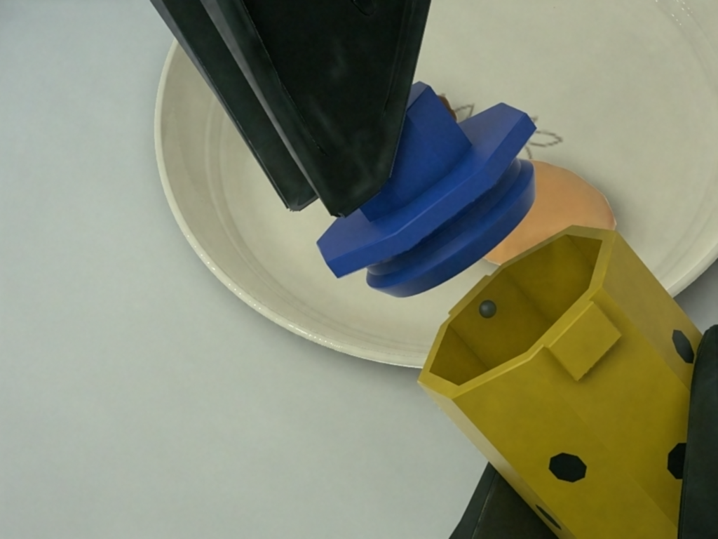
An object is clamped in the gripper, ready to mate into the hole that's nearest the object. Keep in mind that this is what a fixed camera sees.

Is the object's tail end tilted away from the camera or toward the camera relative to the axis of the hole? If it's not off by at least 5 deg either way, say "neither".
neither
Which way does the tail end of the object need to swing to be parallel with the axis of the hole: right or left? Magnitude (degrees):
4 deg left
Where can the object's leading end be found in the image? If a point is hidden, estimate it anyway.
x=461, y=240
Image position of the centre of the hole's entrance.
x=513, y=307
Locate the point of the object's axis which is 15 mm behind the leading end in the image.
x=416, y=179
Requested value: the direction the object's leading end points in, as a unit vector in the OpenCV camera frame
[0.59, 0.77, 0.25]
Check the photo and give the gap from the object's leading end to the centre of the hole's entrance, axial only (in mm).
18
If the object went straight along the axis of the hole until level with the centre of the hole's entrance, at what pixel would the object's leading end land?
x=517, y=305
